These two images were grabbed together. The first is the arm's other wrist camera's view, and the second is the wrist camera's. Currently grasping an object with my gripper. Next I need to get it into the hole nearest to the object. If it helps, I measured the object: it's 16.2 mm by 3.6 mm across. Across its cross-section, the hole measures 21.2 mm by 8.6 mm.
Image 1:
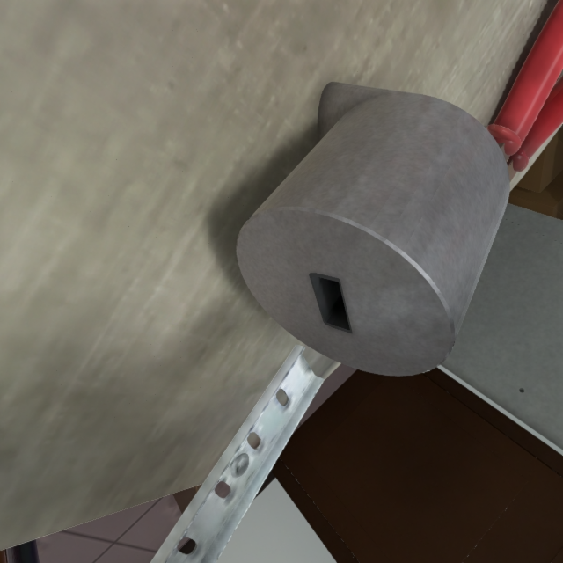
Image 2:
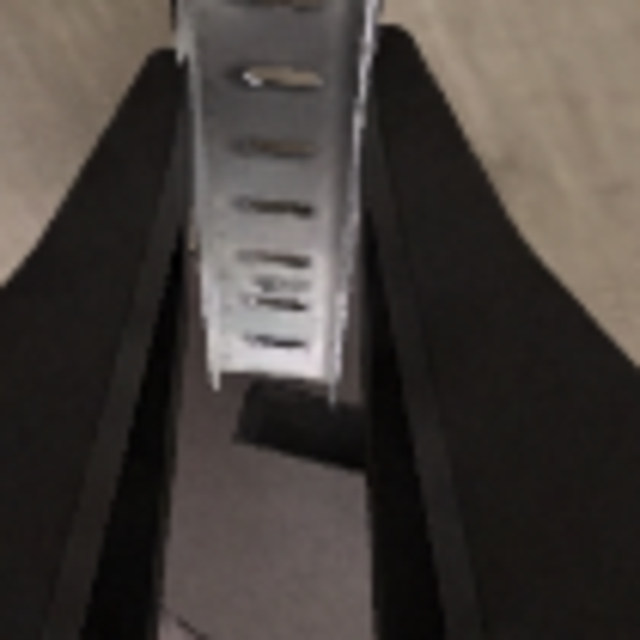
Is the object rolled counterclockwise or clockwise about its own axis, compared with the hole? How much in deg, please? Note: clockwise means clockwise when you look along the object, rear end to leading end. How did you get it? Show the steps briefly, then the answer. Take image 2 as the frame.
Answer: Across its leading end, its midline runs from [214, 377] to [336, 391]
Matched to the hole, that would run from [216, 369] to [334, 399]
So it's rolled about 8° counterclockwise
So: counterclockwise, 8°
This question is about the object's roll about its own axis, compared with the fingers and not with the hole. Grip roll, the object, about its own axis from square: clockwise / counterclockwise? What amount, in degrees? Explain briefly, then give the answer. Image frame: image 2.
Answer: Across its leading end, its midline runs from [214, 377] to [336, 391]
Square in the fingers, that would run from [213, 382] to [336, 386]
So it's rolled about 5° clockwise
So: clockwise, 5°
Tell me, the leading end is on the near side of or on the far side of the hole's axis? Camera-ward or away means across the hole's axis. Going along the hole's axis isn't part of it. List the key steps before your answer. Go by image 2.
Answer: Image 2: leading end at [275, 384], hole at [324, 430]
Image 1: leading end at [310, 362], hole at [331, 304]
Let g be the gap along the axis, d the offset away from image 2's camera, and s the offset to the right in image 2
s ≈ -7.4 mm
In image 2 it looks 4.6 mm out along the axis: 0.26 g + 0.96 d + 0.06 s = 4.6
In image 1 it looks 17.0 mm out along the axis: 0.85 g + 0.31 d - 0.42 s = 17.0
Solving: g = 16.0 mm, d = 0.9 mm
So: far side
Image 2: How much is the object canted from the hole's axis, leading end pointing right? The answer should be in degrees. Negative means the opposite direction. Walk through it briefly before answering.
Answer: Leading end at [275, 384]
50 mm back along its center line: [275, 225]
If it were straight, that would be at [285, 242]
The difference has a component of 12.1 px left
At about 9.82 px/mm, that's 12.1 / 9.82 = 1.2 mm
Its rear end leans asin(1.2 / 50) = 1° that way, so its leading end points right
So: 1
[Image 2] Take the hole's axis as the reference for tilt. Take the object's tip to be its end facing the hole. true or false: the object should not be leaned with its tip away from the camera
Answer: false
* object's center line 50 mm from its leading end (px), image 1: [196, 543]
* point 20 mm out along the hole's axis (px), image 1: [296, 359]
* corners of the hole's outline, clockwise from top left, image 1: [310, 275], [338, 282], [350, 330], [325, 322]
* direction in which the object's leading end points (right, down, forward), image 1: [0.54, -0.70, 0.47]
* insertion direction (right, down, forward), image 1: [0.52, -0.69, 0.50]
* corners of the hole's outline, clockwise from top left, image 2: [259, 383], [404, 421], [391, 479], [243, 440]
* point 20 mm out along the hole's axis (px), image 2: [331, 390]
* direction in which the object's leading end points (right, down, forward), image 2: [0.06, 0.42, 0.91]
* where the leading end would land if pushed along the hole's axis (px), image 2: [272, 417]
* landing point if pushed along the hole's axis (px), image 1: [335, 320]
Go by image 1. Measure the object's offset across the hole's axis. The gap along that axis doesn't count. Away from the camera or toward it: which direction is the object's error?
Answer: Away from the camera.
